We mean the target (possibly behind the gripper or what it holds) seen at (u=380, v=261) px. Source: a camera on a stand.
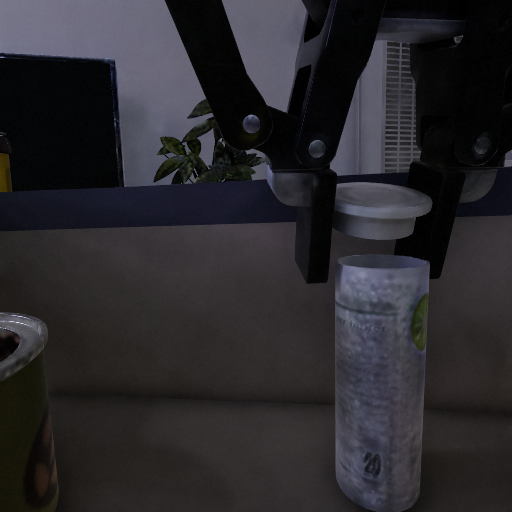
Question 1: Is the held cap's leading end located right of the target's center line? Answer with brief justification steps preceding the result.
Lower end at (370, 225), target at (380, 261)
Gap along the axis ≈ 11.8 mm
Pushed straight in, it lands at (369, 259)
Its miss has a component of 10.8 px left
Scale that way ≈ 3.09 px/mm
Offset = 10.8 / 3.09 = 3.5 mm
Answer: No

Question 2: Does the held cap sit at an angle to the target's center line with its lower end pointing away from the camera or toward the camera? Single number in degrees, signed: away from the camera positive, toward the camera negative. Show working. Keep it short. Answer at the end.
If it were straight, the held cap would be seen about 86° from end-on
It's seen about 72° from end-on
Its top leans 86 - 72 = 14° toward the camera, so its lower end points away from the camera
Answer: 14

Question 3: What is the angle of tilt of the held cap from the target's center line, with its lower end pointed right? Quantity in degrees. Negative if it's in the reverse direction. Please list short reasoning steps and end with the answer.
Lower end at (370, 225)
10 mm back along its center line: (374, 196)
If it were straight, that would be at (370, 195)
The difference has a component of 3.7 px right
At about 3.15 px/mm, that's 3.7 / 3.15 = 1.2 mm
Its top leans asin(1.2 / 10) = 7° that way, so its lower end points left
Answer: -7

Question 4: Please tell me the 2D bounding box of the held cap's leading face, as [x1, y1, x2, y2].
[329, 213, 413, 239]

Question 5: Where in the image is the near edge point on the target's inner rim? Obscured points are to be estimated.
(381, 268)

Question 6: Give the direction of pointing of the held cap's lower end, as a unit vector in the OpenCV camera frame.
[-0.01, 0.91, 0.41]

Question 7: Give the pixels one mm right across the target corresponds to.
3.2

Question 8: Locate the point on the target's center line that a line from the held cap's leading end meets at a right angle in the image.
(381, 225)
